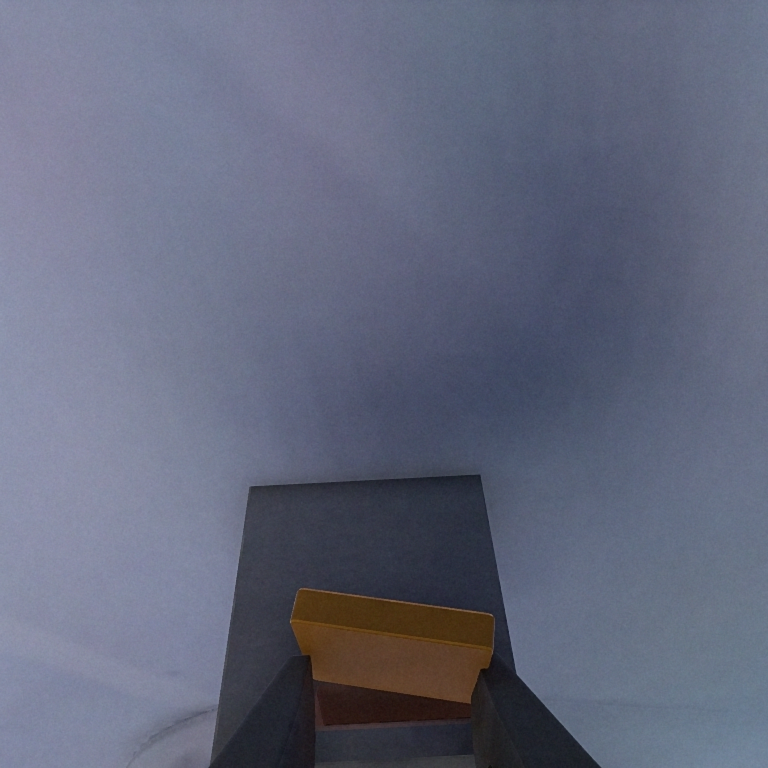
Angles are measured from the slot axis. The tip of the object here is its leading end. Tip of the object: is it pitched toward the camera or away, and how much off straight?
Away, 11°
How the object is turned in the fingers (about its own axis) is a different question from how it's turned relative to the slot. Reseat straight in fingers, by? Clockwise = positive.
-10°
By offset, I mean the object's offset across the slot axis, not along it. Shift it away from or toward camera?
Away
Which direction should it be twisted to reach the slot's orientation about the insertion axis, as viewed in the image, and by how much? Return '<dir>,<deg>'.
counterclockwise,11
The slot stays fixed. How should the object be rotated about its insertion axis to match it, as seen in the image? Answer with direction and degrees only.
counterclockwise 11 degrees
